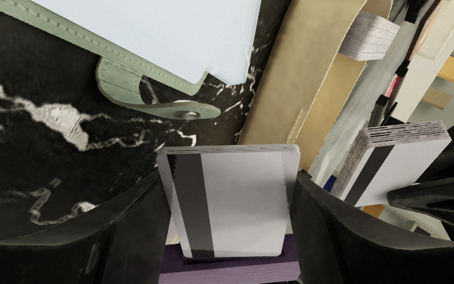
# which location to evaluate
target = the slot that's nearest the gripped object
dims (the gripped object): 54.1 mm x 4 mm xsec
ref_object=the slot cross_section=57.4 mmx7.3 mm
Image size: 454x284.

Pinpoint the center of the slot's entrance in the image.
[233, 254]
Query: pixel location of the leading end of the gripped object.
[232, 253]
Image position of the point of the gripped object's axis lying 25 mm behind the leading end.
[231, 231]
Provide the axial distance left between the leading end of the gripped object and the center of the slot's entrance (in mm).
2
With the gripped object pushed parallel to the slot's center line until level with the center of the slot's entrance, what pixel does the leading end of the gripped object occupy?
[232, 254]
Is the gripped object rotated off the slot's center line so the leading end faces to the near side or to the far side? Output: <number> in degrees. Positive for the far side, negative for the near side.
-7
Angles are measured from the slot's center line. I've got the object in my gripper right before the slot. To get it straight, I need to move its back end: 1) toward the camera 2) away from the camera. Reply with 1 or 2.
1
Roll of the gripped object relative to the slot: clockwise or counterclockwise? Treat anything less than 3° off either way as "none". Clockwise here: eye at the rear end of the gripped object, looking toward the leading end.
Clockwise
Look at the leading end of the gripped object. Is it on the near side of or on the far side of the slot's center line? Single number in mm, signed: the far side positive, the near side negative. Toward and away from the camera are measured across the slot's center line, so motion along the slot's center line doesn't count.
0
